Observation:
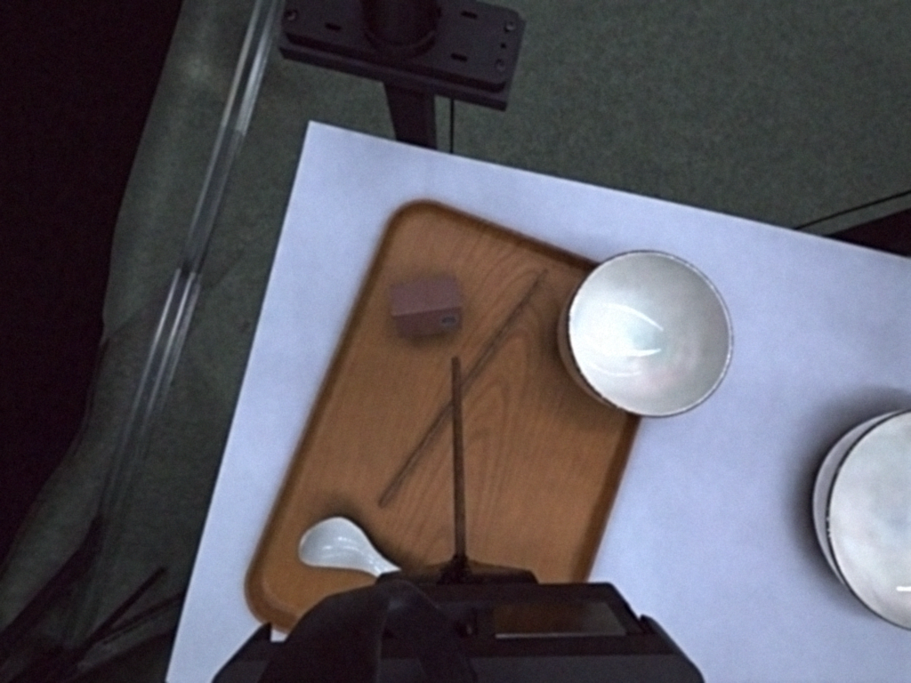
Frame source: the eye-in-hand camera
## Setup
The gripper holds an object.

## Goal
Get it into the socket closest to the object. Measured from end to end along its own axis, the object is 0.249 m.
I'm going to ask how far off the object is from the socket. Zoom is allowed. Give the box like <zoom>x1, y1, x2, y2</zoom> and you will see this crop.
<zoom>390, 280, 510, 400</zoom>
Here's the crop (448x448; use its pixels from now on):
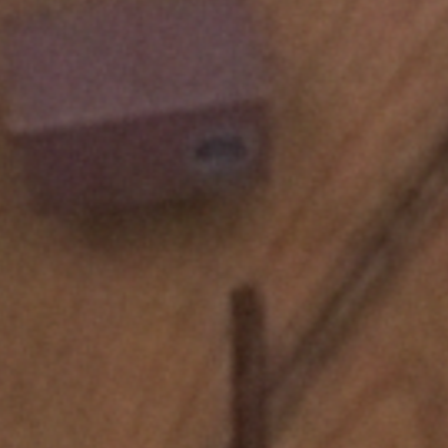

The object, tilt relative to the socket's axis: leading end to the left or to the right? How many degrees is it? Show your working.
Leading end at (246, 292)
20 mm back along its center line: (249, 393)
If it were straight, that would be at (264, 394)
The difference has a component of 15.2 px to the left
At about 5.75 px/mm, that's 15.2 / 5.75 = 2.6 mm
Its rear end leans asin(2.6 / 20) = 7° that way, so its leading end points to the right
So: 7° right

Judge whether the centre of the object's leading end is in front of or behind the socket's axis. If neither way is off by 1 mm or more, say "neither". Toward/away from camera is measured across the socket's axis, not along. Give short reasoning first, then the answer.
Leading end at (246, 292), socket at (220, 151)
Gap along the axis ≈ 35.1 mm
Pushed straight in, it lands at (218, 134)
Its miss has a component of 16.5 px toward the viewer
Scale that way ≈ 2.78 px/mm
Offset = 16.5 / 2.78 = 5.9 mm
So: In front

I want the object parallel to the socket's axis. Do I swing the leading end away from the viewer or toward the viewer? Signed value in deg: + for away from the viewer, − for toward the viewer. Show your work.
If it were straight, the object would be seen about 64° from end-on
It's seen about 61° from end-on
Its rear end leans 64 - 61 = 3° toward the viewer, so its leading end points away from the viewer
So: -3
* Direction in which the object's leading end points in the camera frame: [-0.02, -0.85, 0.53]
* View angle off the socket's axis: 57°
